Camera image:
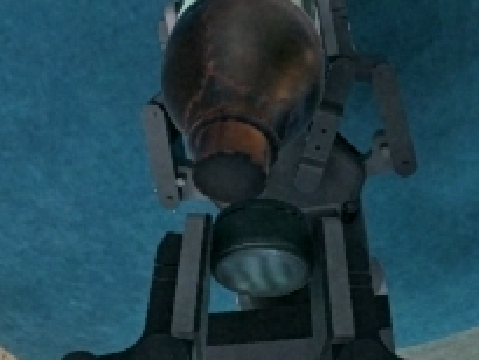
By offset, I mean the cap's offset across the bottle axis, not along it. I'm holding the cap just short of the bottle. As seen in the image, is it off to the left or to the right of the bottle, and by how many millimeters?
To the right, 11 mm

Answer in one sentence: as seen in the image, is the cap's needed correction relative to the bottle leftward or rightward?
Its needed correction is leftward.

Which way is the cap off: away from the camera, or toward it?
toward
